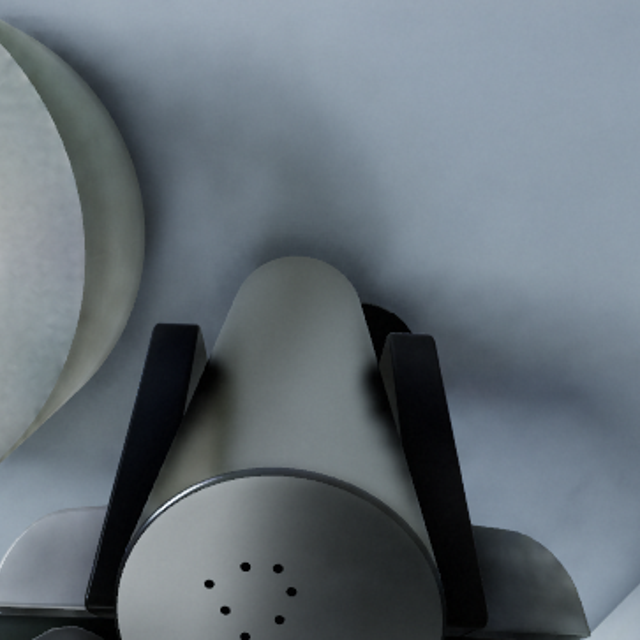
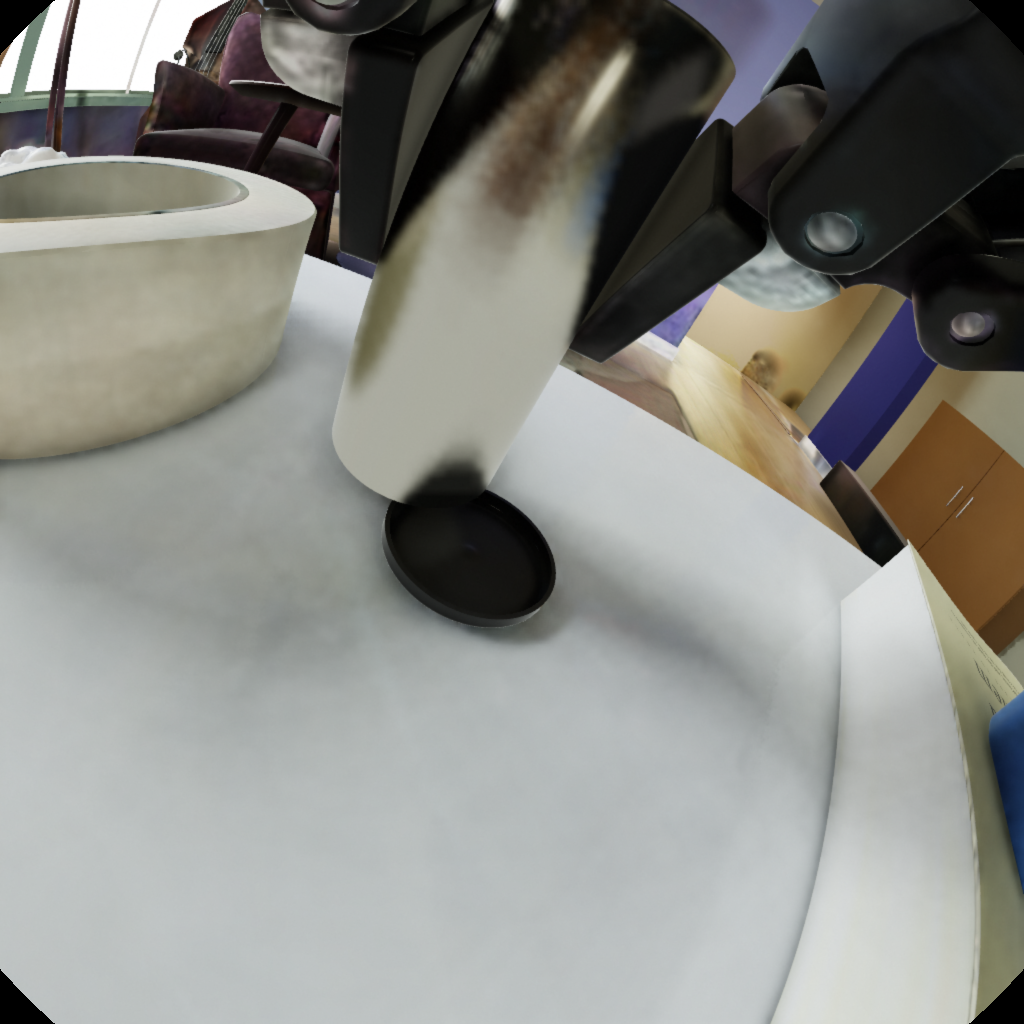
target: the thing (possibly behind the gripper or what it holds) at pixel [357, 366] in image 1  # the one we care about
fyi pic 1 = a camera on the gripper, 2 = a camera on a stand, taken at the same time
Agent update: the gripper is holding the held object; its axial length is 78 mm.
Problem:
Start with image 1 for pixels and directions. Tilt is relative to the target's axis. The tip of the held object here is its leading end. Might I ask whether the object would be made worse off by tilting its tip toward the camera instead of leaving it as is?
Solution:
Yes

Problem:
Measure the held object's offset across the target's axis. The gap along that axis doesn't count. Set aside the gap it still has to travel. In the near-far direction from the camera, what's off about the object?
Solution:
It's too near the camera.

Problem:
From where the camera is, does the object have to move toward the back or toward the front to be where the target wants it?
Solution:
back

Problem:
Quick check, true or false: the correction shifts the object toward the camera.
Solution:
False

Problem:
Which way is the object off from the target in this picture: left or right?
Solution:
left

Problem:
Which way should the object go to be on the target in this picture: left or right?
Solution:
right

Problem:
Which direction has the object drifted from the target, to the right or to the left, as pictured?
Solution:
It has drifted to the left.
